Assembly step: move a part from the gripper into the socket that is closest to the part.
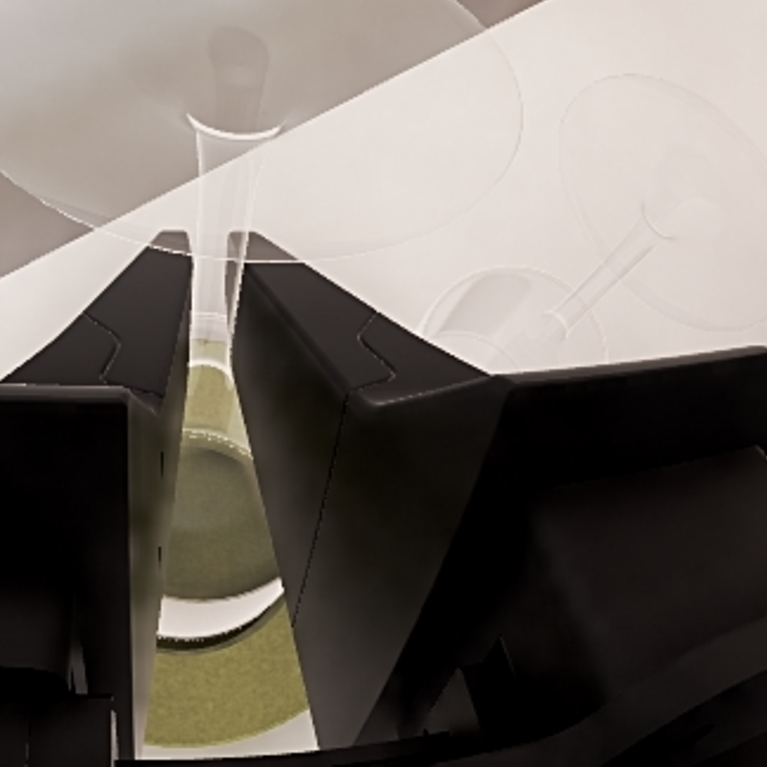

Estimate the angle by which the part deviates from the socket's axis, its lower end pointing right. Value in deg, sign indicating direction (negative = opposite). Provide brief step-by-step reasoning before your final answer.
Lower end at (184, 532)
50 mm back along its center line: (195, 437)
If it were straight, that would be at (187, 499)
The difference has a component of 8.8 px right
At about 5.78 px/mm, that's 8.8 / 5.78 = 1.5 mm
Its upper end leans asin(1.5 / 50) = 2° that way, so its lower end points left
Final answer: -2
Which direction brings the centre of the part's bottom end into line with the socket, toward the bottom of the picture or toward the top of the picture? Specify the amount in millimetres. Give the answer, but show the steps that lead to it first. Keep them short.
Lower end at (184, 532), socket at (184, 536)
Gap along the axis ≈ 15.6 mm
Pushed straight in, it lands at (184, 538)
Its miss has a component of 2.0 px toward the bottom of the picture
Scale that way ≈ 3.78 px/mm
Offset = 2.0 / 3.78 = 0.5 mm
Final answer: 0.5 mm up
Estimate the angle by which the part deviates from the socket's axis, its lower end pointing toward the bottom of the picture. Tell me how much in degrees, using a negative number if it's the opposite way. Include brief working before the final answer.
Lower end at (184, 532)
50 mm back along its center line: (195, 437)
If it were straight, that would be at (187, 499)
The difference has a component of 63.3 px toward the top of the picture
At about 5.54 px/mm, that's 63.3 / 5.54 = 11.4 mm
Its upper end leans asin(11.4 / 50) = 13° that way, so its lower end points toward the bottom of the picture
Final answer: 13
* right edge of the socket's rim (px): (305, 532)
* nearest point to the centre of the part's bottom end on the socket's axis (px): (184, 529)
